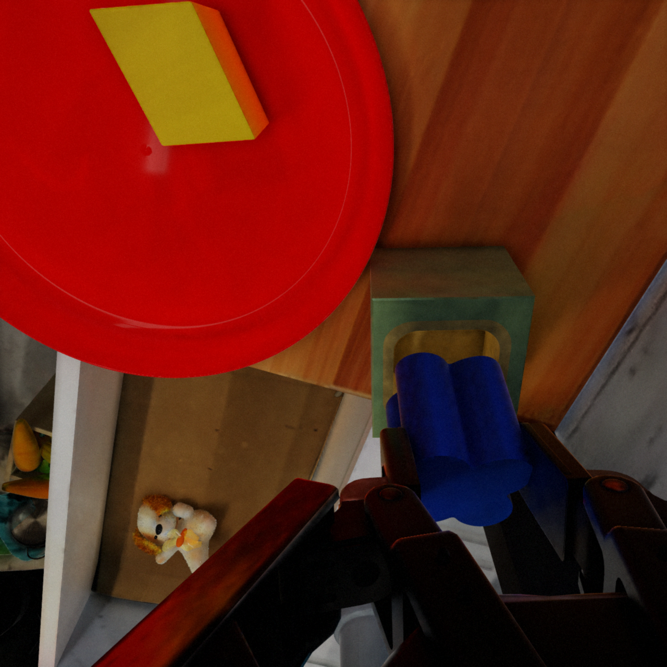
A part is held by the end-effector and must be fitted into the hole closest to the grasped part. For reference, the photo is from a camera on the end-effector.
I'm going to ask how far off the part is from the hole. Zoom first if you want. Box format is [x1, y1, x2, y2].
[270, 280, 530, 540]
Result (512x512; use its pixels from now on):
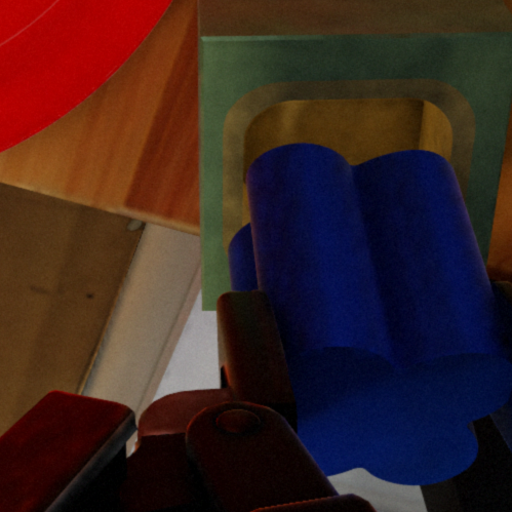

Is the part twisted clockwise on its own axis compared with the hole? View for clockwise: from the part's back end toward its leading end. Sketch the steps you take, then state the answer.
Across its leading end, its midline runs from (236, 212) to (437, 225)
Matched to the hole, that would run from (235, 222) to (440, 215)
So it's rolled about 8° clockwise
Answer: Yes

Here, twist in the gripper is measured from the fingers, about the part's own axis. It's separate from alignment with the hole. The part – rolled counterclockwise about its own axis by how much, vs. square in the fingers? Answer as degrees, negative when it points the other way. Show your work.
Across its leading end, its midline runs from (236, 212) to (437, 225)
Square in the fingers, that would run from (235, 223) to (441, 214)
So it's rolled about 9° clockwise
Answer: -9

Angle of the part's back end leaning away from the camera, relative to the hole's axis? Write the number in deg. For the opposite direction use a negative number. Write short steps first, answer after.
If it were straight, the part would be seen about 36° from end-on
It's seen about 49° from end-on
Its back end leans 49 - 36 = 13° away from the camera, so its leading end points toward the camera
Answer: 13

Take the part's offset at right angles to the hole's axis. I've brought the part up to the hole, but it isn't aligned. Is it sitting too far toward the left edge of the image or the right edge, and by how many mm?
The left edge, 2.4 mm

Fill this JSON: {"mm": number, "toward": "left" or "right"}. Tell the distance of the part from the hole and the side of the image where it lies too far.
{"mm": 2.4, "toward": "left"}

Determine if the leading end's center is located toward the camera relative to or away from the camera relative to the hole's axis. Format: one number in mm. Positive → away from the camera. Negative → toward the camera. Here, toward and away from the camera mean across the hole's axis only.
-2.5

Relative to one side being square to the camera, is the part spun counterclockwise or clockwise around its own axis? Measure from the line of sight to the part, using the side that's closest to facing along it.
Clockwise

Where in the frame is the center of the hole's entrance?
(344, 188)

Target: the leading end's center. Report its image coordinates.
(337, 218)

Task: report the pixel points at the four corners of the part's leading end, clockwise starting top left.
(254, 137), (469, 152), (409, 289), (220, 278)

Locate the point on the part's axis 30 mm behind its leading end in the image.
(367, 366)

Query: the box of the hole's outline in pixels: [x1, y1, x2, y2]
[241, 97, 458, 269]

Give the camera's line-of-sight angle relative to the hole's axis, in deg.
34°

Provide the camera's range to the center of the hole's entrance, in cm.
20.4 cm

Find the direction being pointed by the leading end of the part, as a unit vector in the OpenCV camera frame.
[0.00, -0.67, 0.74]

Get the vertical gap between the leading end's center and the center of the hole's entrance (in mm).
12.4 mm

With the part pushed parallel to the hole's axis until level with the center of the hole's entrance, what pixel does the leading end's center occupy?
(329, 179)

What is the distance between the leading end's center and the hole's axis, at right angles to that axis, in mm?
3.4 mm
